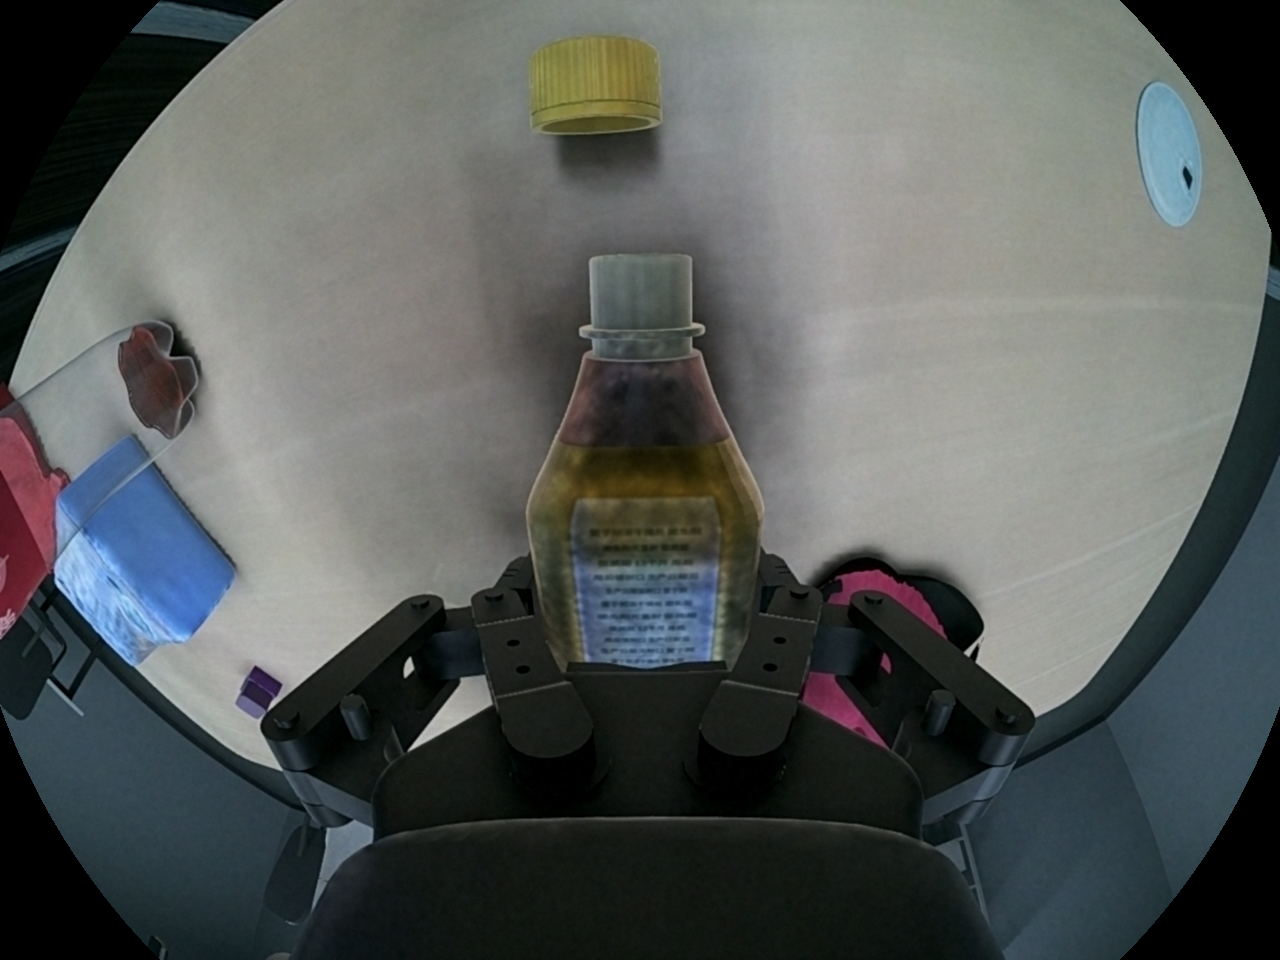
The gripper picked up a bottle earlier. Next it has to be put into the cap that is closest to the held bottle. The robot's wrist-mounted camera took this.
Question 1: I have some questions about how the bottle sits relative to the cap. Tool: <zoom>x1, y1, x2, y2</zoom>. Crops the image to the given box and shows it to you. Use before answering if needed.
<zoom>290, 0, 980, 690</zoom>
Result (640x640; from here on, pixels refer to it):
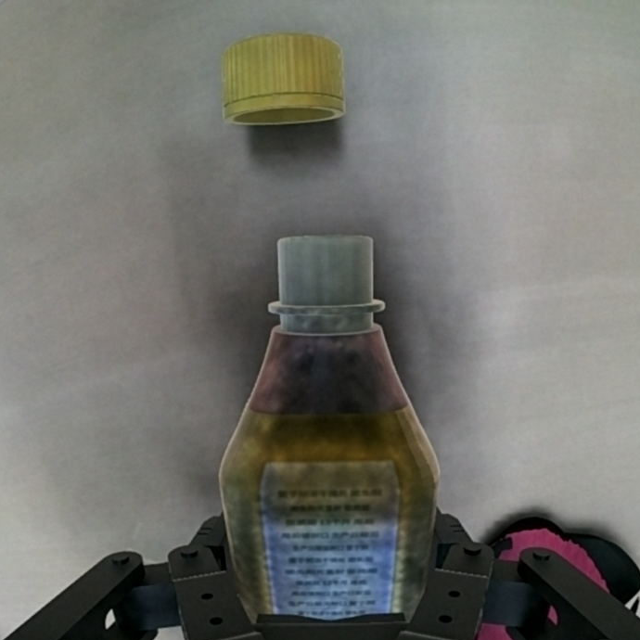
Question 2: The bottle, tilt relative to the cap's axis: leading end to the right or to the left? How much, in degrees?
0.7° right
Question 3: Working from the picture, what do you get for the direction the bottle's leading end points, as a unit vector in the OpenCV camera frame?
[-0.02, -0.91, -0.41]
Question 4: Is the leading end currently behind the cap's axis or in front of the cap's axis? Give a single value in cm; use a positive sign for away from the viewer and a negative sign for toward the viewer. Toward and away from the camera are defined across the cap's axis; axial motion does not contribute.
+0.22
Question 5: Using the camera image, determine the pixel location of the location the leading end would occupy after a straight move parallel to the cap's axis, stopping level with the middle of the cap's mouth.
(321, 115)
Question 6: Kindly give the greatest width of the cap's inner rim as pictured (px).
103
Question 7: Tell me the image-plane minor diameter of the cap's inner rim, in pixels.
15
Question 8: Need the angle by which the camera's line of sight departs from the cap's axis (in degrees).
81.0
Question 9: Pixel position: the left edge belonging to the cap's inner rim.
(233, 120)
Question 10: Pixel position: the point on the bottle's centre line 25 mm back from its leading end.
(326, 326)
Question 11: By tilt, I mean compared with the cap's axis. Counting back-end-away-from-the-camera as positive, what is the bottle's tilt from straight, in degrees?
-10.6 degrees
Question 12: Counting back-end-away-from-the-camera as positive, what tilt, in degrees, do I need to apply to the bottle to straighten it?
10.6 degrees
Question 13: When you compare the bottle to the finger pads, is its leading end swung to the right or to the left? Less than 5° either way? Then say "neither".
neither
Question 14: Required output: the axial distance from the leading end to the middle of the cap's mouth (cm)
3.42
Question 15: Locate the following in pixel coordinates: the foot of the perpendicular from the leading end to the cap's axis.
(289, 240)
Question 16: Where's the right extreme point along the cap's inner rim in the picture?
(335, 114)
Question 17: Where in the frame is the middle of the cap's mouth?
(284, 116)
